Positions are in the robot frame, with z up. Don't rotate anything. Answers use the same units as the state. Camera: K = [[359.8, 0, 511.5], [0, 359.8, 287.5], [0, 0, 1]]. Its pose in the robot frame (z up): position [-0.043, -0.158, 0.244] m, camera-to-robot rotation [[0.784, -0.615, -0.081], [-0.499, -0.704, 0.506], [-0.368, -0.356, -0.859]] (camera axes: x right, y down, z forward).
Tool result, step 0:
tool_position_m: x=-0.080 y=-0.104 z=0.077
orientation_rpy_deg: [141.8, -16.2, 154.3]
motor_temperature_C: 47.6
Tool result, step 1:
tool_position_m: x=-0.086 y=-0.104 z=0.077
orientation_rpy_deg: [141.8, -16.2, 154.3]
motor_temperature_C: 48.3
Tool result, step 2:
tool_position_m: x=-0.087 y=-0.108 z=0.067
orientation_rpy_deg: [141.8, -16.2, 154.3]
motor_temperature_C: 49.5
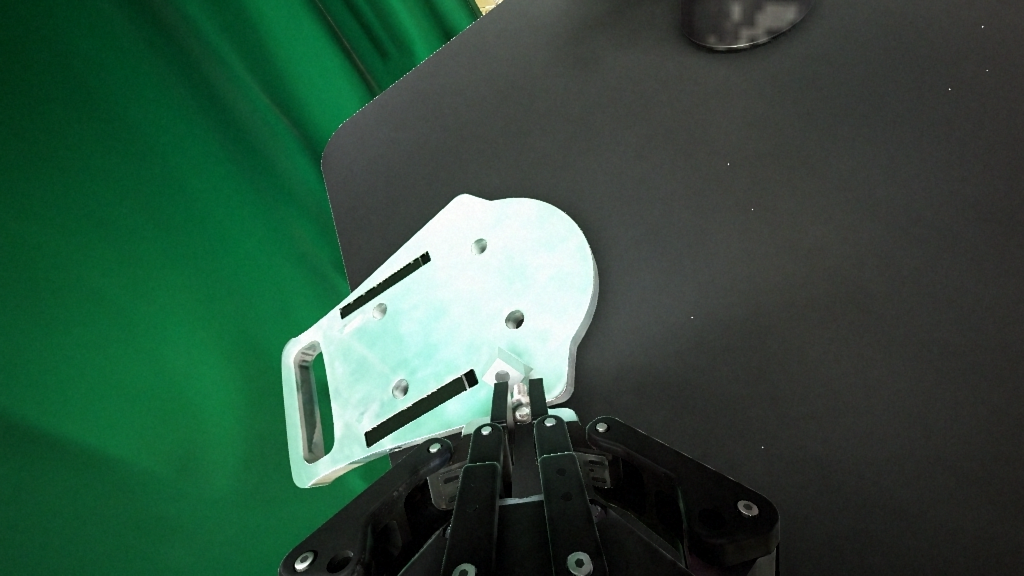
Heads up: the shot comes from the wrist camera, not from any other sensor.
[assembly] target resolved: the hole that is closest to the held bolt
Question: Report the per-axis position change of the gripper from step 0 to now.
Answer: x=-0.007 y=-0.004 z=-0.010

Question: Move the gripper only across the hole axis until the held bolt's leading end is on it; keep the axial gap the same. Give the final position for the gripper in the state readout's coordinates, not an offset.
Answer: x=-0.090 y=-0.099 z=0.074

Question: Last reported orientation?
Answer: [141.8, -16.2, 154.3]
